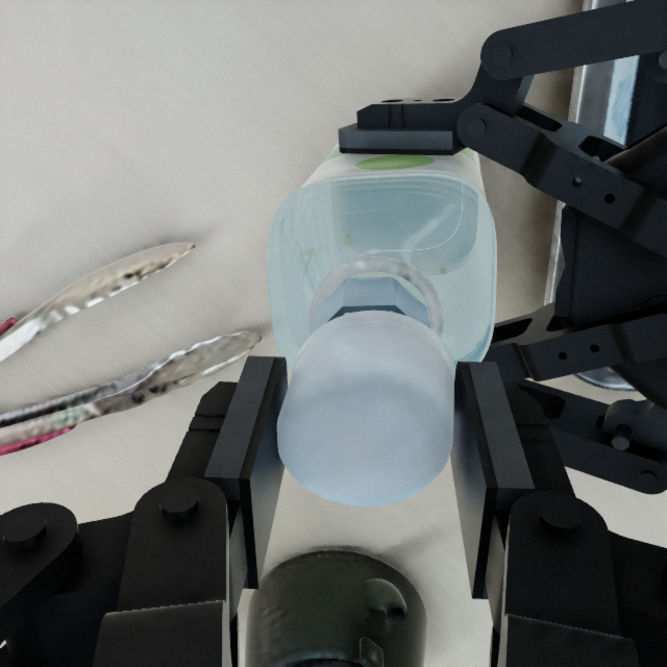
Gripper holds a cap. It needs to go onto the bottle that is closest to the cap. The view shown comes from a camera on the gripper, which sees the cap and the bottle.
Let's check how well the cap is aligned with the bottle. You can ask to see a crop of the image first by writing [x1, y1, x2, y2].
[200, 230, 460, 490]
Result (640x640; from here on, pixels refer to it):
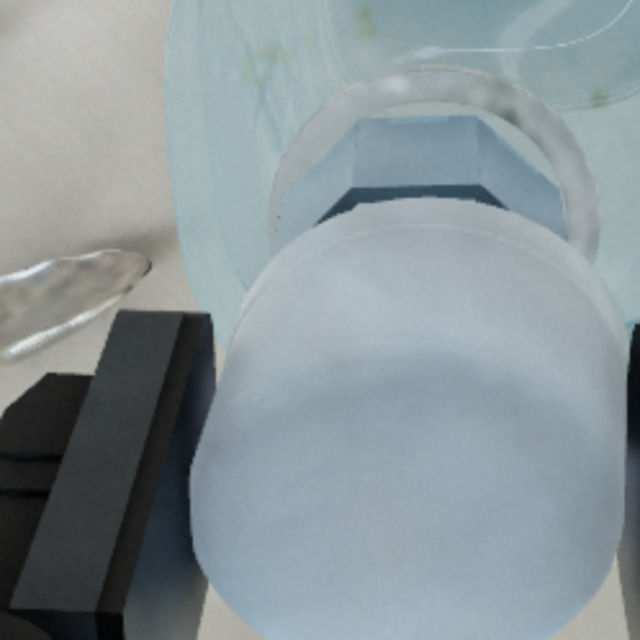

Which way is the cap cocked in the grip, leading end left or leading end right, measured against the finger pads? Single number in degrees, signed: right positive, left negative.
0

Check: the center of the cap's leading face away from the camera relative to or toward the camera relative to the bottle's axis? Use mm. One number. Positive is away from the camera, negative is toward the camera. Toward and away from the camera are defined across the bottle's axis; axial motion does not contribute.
-0.3

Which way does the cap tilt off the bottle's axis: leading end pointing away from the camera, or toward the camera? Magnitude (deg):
toward, 8 deg

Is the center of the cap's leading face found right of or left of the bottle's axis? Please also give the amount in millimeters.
right, 0.6 mm

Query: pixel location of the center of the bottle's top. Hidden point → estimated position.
[422, 325]

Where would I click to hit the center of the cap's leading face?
[428, 365]

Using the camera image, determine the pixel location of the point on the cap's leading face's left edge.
[231, 362]

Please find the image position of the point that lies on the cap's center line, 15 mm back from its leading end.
[426, 486]

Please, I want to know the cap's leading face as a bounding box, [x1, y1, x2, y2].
[231, 196, 629, 515]

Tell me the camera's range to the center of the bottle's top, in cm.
14.5 cm

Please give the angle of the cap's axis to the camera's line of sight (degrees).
36 deg

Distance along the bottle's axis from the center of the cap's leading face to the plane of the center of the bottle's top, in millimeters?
7.8 mm

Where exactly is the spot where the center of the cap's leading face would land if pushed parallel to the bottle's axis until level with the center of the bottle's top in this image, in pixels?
[428, 321]

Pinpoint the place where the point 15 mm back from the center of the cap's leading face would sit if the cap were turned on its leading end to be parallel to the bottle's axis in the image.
[428, 462]

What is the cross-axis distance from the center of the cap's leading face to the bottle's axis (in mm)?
0.6 mm
